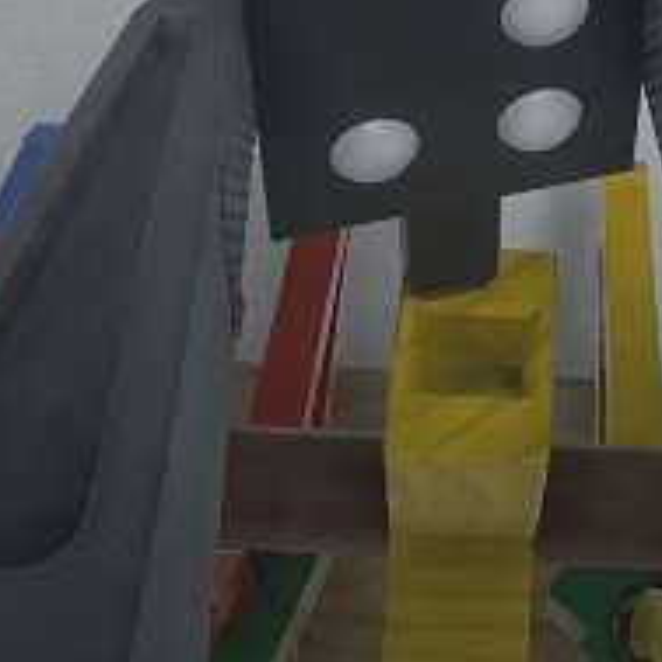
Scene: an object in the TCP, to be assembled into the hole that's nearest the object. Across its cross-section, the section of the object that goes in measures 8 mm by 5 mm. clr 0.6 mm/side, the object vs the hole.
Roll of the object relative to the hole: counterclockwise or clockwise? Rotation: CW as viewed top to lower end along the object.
Counterclockwise

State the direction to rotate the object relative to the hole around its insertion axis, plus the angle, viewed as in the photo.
clockwise, 16.3°

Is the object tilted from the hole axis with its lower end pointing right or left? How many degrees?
Right, 0.8°

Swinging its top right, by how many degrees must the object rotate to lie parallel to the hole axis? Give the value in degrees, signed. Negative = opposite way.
0.8

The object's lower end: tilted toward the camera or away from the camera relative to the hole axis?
Toward

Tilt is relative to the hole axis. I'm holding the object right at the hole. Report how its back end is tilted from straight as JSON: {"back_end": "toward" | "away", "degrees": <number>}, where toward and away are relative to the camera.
{"back_end": "away", "degrees": 13.6}

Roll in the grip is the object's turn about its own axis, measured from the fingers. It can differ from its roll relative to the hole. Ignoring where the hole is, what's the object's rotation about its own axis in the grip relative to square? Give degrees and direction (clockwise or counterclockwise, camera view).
8.8° counterclockwise

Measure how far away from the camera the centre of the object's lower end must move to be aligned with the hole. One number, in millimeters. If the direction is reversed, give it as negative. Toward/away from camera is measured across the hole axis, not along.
-4.8

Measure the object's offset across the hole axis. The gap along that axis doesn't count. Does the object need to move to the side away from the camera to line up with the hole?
No

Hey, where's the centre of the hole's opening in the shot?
(474,347)

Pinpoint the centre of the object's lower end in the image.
(449,282)

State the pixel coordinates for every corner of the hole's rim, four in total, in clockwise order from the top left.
(421,303), (533,309), (529,392), (412,386)

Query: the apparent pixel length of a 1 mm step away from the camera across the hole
11.7

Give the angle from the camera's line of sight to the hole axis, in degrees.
18.4°

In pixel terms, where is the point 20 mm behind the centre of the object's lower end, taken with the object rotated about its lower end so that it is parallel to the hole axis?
(450,186)

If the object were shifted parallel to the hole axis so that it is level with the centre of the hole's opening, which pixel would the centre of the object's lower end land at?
(449,292)
